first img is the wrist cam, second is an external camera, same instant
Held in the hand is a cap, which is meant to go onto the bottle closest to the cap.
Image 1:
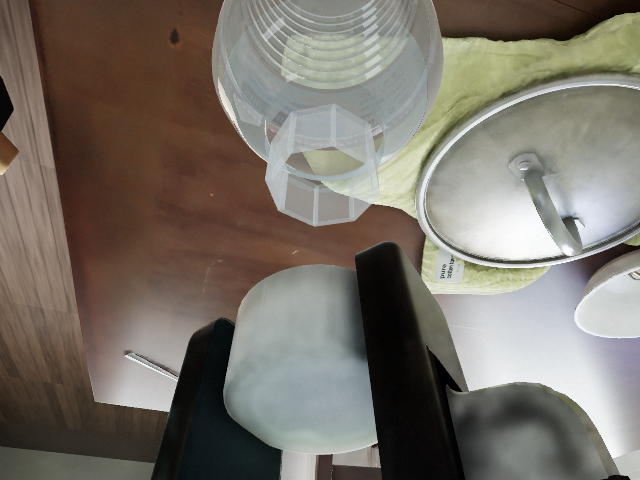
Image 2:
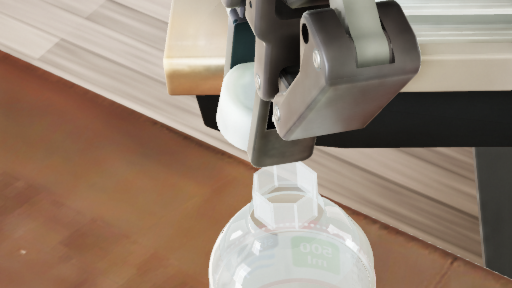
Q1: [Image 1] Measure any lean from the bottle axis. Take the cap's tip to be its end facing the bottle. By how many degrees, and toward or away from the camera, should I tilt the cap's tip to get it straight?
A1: 12.2 degrees, toward the camera.

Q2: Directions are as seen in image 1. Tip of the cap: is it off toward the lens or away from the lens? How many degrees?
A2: Away from the lens, 12.2°

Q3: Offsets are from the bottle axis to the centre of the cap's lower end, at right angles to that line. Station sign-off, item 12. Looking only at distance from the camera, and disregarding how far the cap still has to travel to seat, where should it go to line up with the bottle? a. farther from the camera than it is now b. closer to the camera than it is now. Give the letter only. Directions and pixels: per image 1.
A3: b

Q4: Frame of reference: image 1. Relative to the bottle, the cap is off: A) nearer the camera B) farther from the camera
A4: B
